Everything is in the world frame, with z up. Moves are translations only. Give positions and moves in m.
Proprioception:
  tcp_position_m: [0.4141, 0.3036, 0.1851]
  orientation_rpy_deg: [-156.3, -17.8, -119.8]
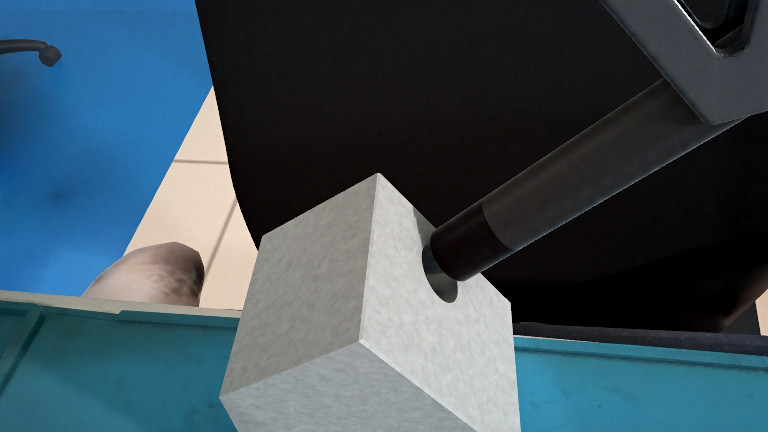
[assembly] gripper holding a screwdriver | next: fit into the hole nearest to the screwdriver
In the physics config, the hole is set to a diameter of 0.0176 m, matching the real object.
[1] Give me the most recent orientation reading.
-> [-156.3, -17.8, -119.8]
